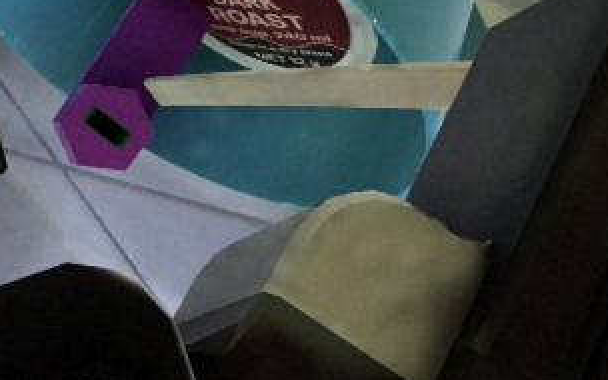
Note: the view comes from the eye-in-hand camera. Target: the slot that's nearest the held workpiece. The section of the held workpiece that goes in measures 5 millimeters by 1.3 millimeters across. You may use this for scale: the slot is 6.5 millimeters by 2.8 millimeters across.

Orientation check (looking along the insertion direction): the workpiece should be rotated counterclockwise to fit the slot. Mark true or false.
True

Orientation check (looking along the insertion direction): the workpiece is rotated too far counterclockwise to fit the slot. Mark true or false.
False

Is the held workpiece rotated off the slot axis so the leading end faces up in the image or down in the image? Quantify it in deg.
0 degrees

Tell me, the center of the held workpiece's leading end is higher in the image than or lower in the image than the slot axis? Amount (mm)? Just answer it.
6 mm higher

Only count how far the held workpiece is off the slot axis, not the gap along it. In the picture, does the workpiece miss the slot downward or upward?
It misses upward in the picture.
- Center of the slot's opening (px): (107, 127)
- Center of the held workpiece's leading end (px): (154, 91)
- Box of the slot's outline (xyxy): [85, 108, 129, 147]
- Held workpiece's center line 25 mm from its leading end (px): (191, 91)
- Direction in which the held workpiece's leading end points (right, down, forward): [-0.28, 0.01, 0.96]
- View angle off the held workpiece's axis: 12 degrees
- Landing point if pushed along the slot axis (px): (153, 91)
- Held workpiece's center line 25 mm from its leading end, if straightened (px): (177, 90)
